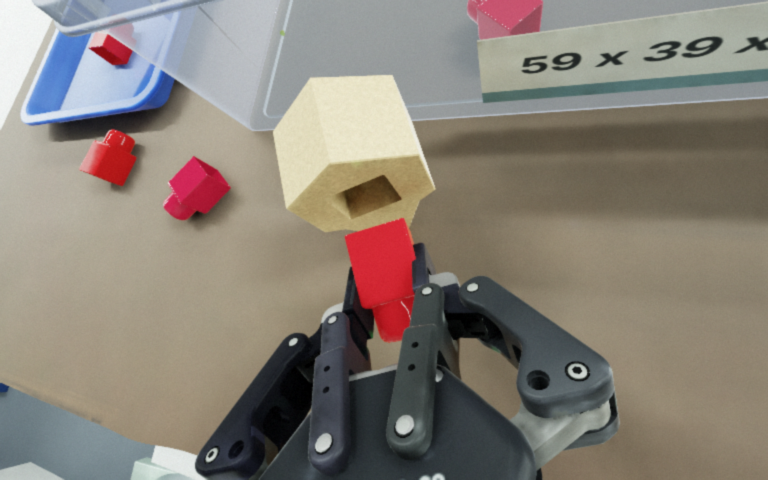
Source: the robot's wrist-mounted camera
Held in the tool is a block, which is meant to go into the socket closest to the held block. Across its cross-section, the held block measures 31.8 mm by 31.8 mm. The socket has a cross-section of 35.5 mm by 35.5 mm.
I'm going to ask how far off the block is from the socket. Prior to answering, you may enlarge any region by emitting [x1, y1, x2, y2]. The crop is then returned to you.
[210, 130, 460, 380]
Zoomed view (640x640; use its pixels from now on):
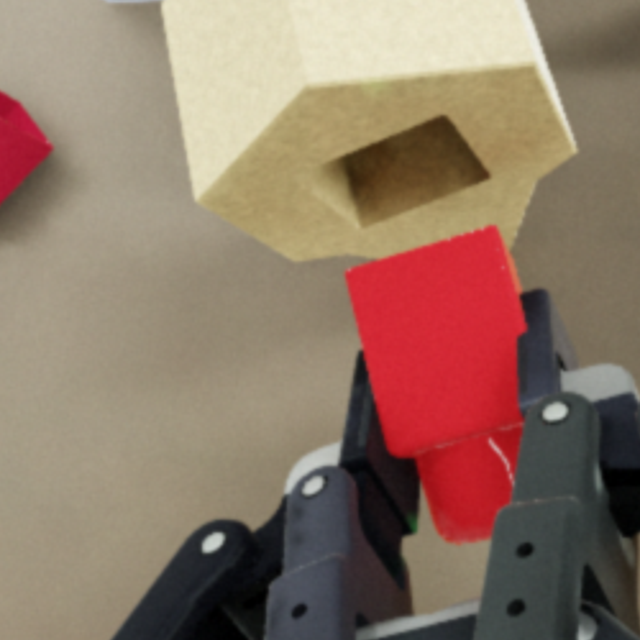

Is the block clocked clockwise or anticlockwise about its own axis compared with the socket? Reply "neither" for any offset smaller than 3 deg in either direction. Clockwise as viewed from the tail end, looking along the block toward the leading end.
clockwise

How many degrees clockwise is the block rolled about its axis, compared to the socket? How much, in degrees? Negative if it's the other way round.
+6.8

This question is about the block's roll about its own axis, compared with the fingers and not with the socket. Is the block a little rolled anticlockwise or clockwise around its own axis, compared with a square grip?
clockwise

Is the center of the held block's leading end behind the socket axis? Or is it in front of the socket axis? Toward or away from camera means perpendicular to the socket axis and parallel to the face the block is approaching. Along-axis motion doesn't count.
in front

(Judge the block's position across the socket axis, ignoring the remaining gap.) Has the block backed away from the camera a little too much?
No

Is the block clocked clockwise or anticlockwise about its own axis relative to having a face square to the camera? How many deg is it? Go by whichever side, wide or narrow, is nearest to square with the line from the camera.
anticlockwise, 7.3 deg

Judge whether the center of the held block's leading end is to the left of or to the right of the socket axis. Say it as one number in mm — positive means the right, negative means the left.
+2.5

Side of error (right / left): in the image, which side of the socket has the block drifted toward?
Right

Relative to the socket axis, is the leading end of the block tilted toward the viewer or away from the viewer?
toward

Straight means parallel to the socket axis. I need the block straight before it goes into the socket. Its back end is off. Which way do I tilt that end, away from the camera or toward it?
Toward the camera.

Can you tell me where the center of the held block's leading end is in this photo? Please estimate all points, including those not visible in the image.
(433, 264)

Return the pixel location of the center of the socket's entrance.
(398, 177)

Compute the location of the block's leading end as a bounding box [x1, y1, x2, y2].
[342, 223, 513, 298]

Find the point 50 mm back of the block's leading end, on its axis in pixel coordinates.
(496, 498)

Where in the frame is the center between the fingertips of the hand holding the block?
(466, 349)

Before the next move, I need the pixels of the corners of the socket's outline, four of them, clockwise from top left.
(291, 176), (445, 113), (492, 178), (359, 229)

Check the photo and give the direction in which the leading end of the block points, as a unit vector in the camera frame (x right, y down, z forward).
[-0.25, -0.94, 0.24]

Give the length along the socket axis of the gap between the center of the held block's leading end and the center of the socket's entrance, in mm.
23.5 mm

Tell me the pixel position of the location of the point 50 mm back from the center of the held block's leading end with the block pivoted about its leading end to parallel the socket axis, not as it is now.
(496, 496)

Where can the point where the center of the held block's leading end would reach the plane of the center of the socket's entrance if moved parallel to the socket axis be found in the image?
(407, 169)

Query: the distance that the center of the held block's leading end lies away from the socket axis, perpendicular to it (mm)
3.6 mm
